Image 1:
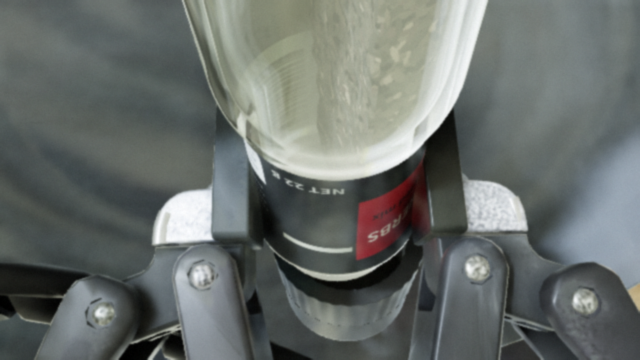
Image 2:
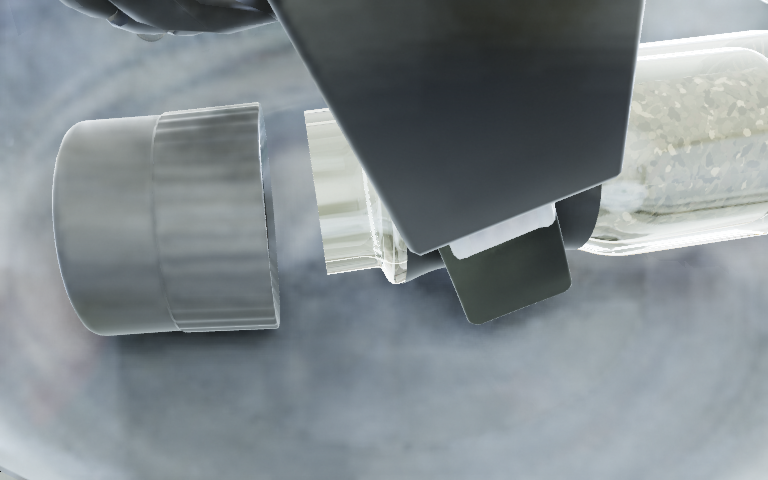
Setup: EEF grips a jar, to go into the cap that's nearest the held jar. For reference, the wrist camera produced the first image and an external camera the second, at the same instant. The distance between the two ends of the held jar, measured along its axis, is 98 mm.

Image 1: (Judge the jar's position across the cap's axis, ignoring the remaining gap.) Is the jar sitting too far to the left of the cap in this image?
Yes
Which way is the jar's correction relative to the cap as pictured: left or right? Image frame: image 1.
Right
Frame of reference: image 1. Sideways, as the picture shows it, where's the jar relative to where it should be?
Too far left
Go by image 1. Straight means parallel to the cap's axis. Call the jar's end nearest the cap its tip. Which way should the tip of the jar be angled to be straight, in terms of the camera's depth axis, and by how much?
Toward the camera, 4°
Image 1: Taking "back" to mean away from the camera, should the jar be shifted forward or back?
back
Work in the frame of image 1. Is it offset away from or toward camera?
Toward
